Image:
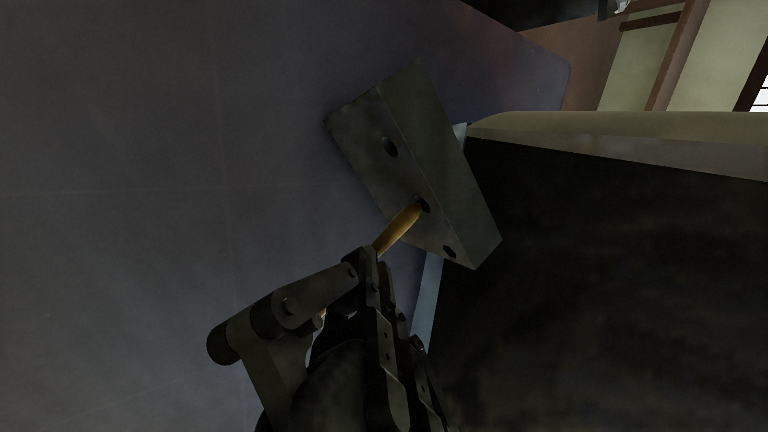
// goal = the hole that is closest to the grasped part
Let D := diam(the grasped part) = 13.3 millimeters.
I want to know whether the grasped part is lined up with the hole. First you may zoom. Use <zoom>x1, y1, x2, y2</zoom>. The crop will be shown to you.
<zoom>360, 150, 460, 250</zoom>
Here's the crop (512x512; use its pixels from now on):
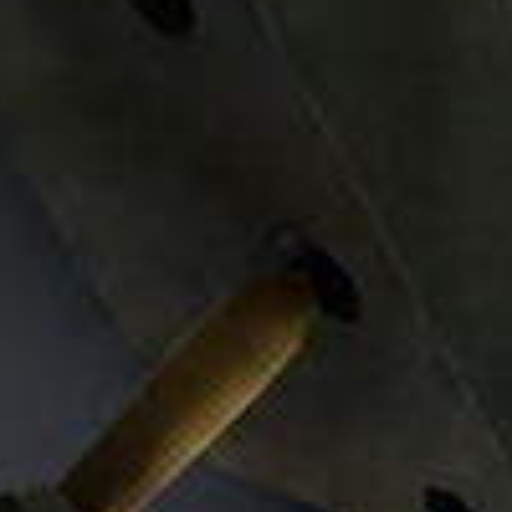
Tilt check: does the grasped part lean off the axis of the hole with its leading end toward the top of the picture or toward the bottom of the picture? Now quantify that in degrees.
4 deg up
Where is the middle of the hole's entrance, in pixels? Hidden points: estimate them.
(319, 279)
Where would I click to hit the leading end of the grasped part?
(301, 279)
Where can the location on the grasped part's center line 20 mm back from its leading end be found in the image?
(215, 370)
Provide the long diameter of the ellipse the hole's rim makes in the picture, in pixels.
110
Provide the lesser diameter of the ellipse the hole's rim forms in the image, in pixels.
46
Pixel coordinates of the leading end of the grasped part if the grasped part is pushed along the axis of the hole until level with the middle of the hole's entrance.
(311, 271)
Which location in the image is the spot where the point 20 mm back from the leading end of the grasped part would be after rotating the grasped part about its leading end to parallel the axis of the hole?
(207, 364)
